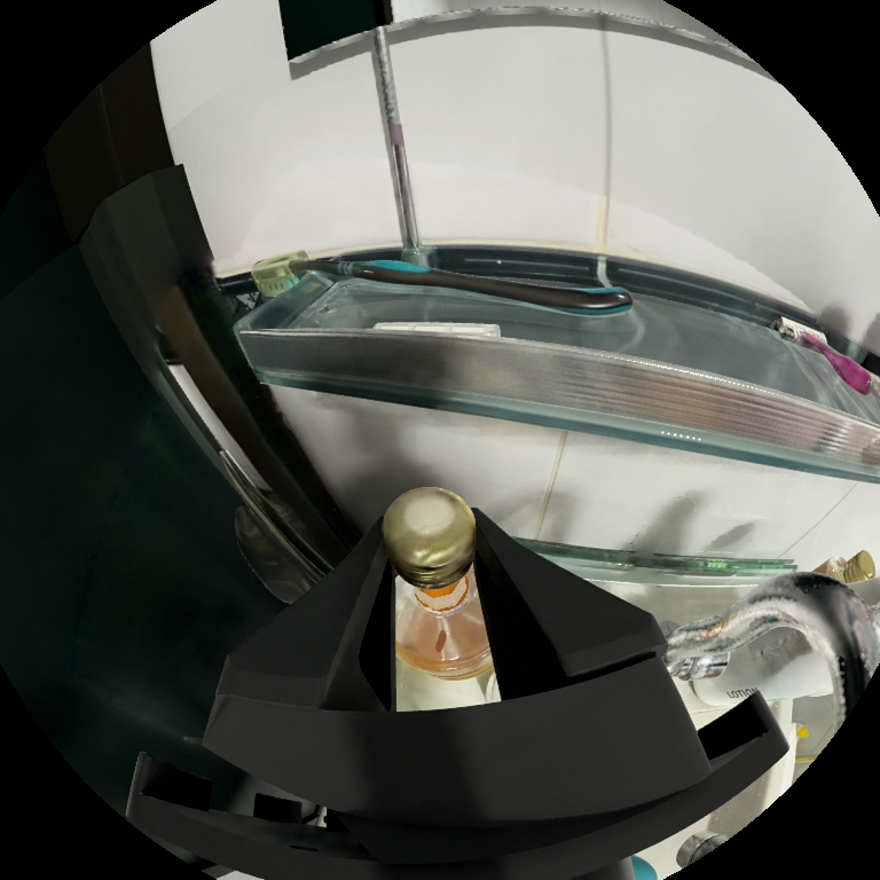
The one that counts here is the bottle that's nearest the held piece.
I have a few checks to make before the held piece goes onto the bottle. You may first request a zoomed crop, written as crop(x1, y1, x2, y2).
crop(370, 500, 510, 640)
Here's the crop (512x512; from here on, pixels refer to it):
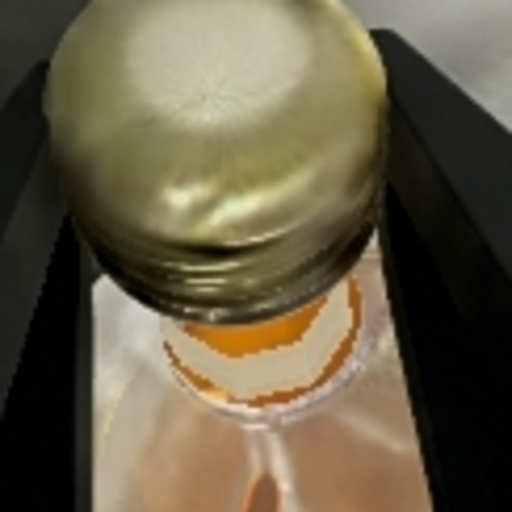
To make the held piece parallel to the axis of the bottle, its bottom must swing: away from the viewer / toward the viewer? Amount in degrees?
4° toward
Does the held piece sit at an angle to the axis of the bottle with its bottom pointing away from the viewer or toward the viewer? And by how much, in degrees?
4° away
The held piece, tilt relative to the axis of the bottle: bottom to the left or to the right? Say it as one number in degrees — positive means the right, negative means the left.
-4
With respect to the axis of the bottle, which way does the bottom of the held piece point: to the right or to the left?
Left
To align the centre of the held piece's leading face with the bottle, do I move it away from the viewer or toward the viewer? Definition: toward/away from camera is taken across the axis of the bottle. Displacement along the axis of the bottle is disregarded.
Away
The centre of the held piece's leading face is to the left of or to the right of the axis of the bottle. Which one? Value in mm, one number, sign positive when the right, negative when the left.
1.2
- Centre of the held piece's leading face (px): (227, 180)
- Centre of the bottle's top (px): (246, 274)
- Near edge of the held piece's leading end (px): (274, 321)
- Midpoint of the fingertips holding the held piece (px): (218, 94)
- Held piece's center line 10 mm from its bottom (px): (223, 138)
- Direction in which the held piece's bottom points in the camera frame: [0.01, 0.64, 0.77]
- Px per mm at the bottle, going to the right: 8.6
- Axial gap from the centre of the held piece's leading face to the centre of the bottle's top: 32.4 mm
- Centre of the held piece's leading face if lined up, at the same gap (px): (207, 160)
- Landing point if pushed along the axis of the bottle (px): (263, 290)
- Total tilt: 6°
